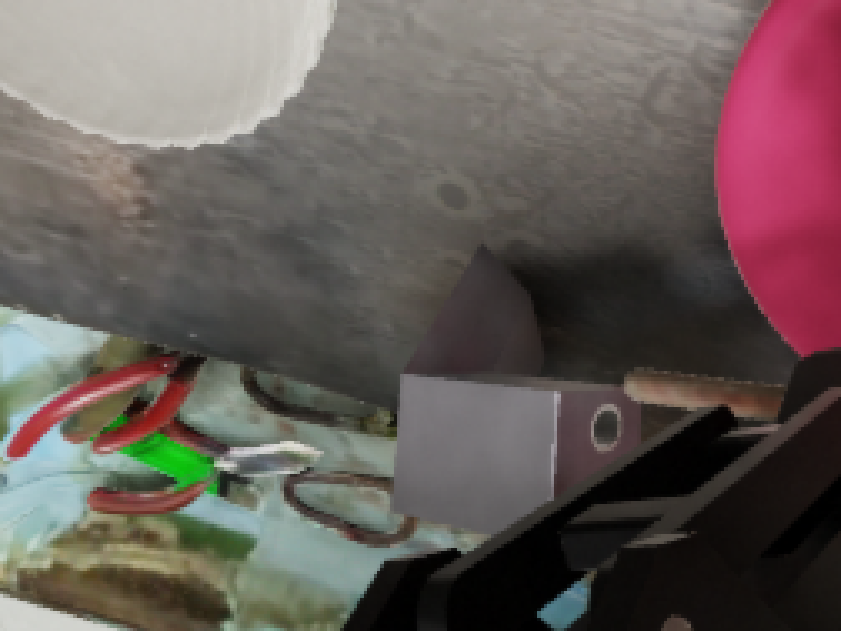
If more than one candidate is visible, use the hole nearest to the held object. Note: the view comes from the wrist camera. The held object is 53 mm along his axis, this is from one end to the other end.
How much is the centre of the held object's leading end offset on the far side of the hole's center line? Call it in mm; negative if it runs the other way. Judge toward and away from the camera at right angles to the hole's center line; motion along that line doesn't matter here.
-8.7

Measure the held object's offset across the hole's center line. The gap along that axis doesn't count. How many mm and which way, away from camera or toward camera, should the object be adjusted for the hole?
8.7 mm away from the camera.

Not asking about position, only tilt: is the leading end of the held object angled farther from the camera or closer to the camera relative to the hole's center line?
farther

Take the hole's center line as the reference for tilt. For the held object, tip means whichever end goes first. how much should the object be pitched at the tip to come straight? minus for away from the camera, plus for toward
+8°

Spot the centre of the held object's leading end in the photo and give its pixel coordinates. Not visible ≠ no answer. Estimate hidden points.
(628, 383)

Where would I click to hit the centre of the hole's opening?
(606, 428)

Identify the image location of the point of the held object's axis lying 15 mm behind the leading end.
(698, 392)

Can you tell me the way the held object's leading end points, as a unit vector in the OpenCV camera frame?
[-0.70, 0.05, 0.71]

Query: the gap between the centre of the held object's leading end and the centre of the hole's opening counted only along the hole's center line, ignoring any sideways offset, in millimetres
10.0

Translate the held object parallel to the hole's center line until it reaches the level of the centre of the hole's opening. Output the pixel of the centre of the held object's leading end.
(580, 378)

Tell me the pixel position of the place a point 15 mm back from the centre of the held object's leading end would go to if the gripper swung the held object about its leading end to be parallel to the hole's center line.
(707, 391)
